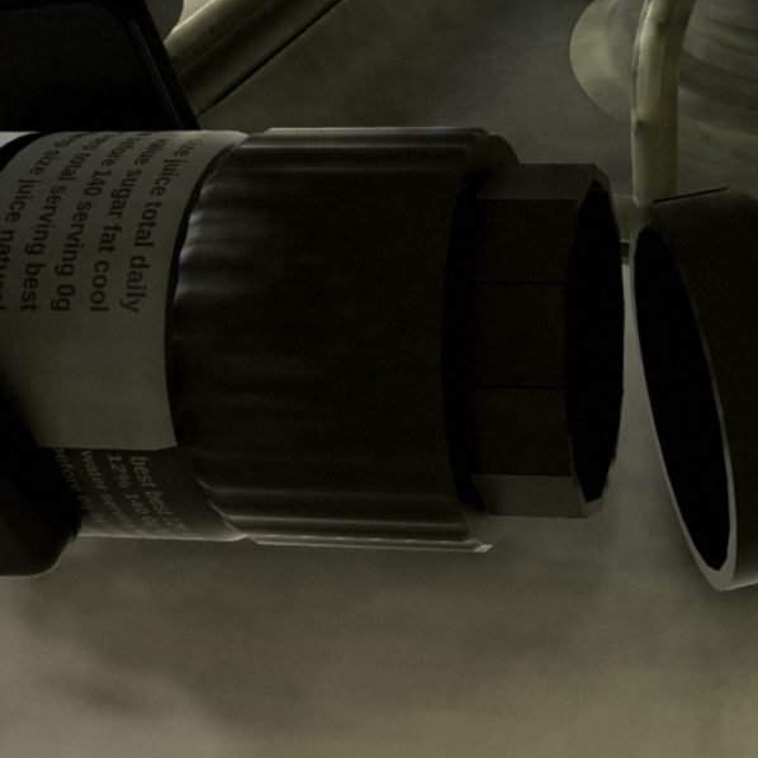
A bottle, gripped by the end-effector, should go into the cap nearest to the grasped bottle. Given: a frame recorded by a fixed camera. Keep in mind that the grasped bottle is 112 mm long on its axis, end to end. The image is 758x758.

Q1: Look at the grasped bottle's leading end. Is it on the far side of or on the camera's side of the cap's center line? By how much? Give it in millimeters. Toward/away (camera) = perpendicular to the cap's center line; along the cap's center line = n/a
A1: camera's side, 5.9 mm
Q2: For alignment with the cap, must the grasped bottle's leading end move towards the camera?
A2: no
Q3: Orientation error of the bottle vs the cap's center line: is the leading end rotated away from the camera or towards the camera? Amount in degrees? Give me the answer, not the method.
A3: towards, 18°
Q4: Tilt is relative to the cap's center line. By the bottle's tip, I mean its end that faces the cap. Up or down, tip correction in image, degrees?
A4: Up 12°
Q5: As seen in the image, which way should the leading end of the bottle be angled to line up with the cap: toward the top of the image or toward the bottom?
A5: top
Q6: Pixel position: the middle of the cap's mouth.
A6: (677, 398)
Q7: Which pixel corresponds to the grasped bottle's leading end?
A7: (598, 342)
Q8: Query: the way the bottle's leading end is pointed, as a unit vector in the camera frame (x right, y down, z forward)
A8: [0.99, 0.02, -0.14]
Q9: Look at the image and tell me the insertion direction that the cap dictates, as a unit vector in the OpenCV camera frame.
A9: [0.97, -0.20, 0.17]
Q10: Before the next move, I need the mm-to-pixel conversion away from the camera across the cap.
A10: 1.7
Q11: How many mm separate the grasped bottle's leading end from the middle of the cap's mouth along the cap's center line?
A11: 7.9 mm
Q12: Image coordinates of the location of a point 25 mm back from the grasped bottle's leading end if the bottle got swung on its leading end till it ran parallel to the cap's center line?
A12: (350, 392)
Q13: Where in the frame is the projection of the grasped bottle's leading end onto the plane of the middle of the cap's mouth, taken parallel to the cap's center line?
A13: (674, 327)
